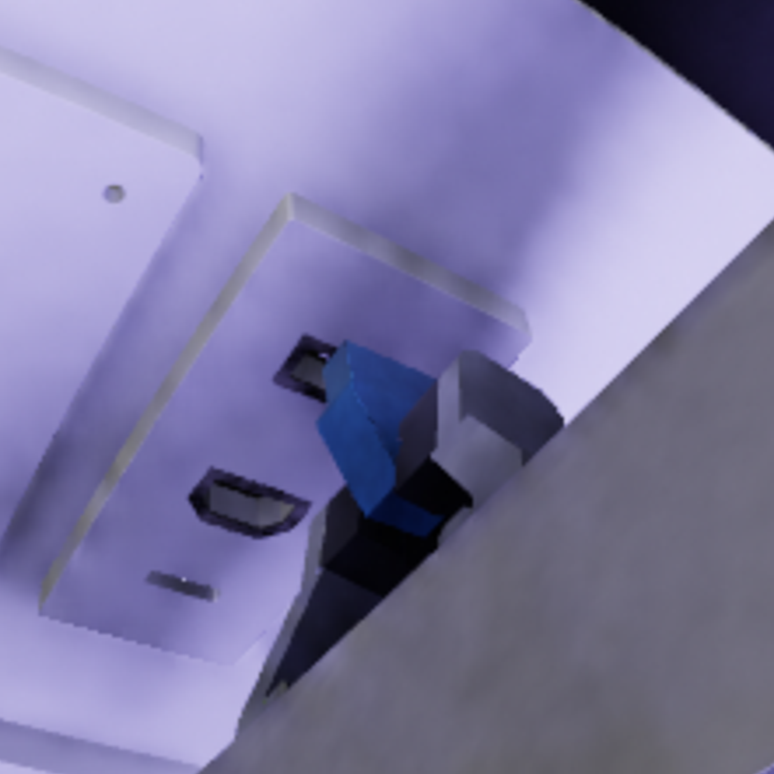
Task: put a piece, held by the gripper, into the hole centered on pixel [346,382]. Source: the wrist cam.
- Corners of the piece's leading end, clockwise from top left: (345,339), (446,382), (422,409), (322,369)
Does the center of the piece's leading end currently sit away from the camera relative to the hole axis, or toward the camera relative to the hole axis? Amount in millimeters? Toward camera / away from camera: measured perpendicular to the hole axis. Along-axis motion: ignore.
Toward, 16.4 mm
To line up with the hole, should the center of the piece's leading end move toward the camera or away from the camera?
Away
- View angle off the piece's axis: 42°
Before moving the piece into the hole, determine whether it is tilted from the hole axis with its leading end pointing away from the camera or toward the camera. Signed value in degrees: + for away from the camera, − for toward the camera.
-1
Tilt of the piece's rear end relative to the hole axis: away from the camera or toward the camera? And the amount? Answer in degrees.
Away, 1°
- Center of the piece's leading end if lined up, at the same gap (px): (357,457)
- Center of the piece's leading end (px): (385,375)
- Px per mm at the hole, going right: 5.7
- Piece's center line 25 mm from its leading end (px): (411,498)
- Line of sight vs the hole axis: 41°
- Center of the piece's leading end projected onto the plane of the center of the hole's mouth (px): (371,303)
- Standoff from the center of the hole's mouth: 18.6 mm
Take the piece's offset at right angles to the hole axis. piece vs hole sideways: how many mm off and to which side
6.5 mm, right
